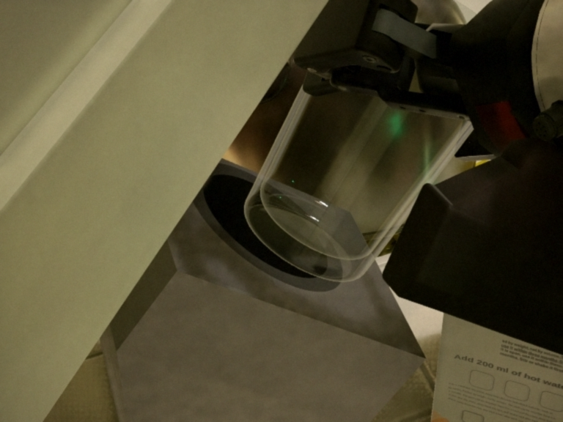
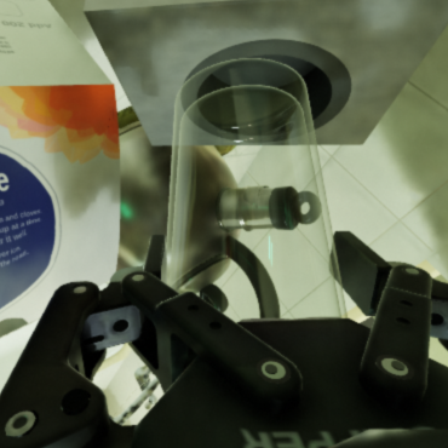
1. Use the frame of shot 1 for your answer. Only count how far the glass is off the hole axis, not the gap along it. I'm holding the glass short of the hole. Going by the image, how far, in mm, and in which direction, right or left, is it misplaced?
19 mm, right
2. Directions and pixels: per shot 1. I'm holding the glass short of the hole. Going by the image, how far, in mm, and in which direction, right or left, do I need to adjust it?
19 mm, left
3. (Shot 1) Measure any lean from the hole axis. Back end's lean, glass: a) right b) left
b
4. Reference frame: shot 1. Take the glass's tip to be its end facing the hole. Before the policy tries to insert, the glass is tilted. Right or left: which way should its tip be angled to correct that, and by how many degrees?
Left, 7 degrees
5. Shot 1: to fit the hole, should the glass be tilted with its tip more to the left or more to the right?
left
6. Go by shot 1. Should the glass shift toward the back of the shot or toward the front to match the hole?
Toward the back
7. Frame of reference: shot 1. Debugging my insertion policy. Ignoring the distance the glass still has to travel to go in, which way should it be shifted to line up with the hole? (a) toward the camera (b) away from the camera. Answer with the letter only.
b
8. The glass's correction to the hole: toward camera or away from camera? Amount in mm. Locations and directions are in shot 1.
Away from camera, 4 mm.
